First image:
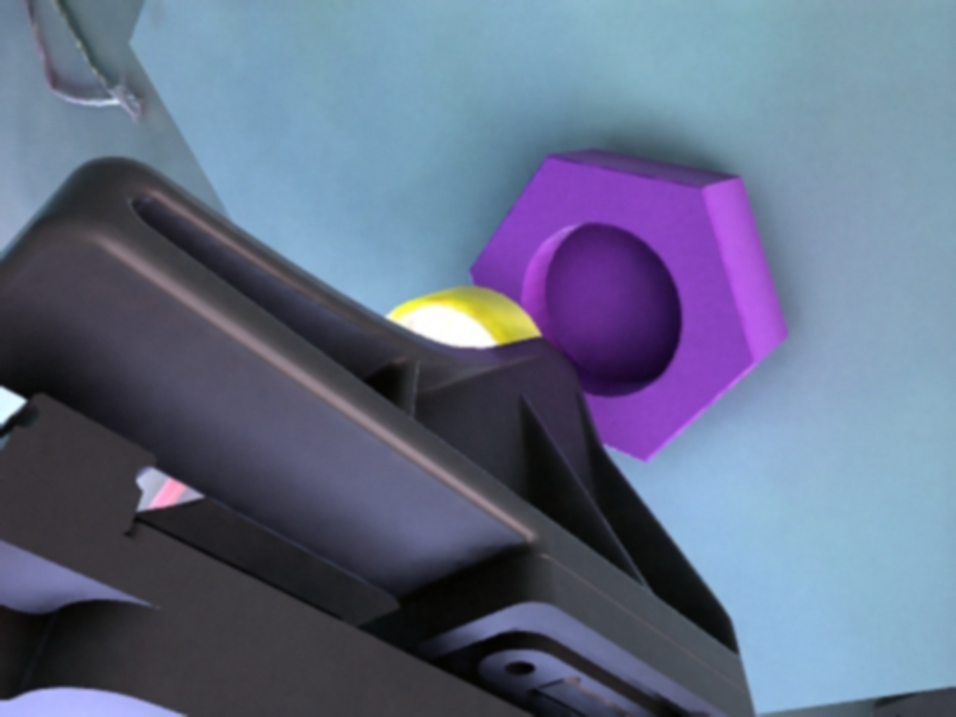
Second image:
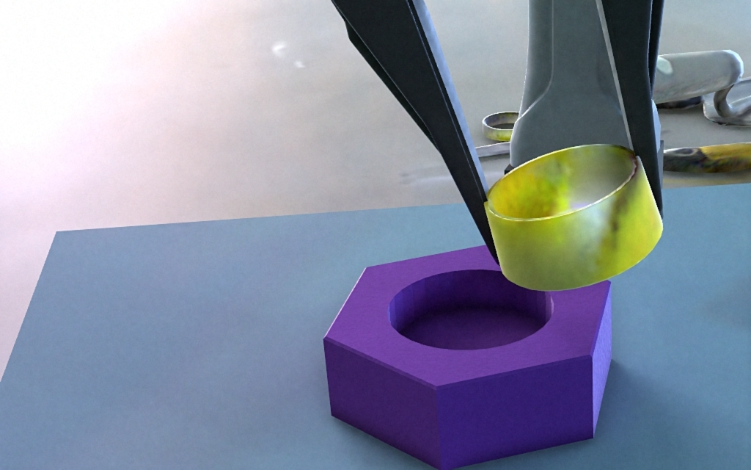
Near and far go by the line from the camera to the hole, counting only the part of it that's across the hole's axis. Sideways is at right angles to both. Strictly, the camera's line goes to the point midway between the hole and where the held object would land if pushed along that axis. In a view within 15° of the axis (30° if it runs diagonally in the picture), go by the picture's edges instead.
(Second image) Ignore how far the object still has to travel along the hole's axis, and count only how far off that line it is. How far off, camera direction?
1.2 mm too close to the camera.
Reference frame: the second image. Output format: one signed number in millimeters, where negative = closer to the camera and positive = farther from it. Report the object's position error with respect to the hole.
-1.2
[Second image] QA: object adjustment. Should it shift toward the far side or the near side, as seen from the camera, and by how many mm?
Far side, 1.2 mm
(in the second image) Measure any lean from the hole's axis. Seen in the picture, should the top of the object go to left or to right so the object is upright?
right
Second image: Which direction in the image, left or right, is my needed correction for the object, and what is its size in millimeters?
Left, 26.7 mm
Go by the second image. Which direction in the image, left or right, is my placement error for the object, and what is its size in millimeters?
Right, 26.7 mm
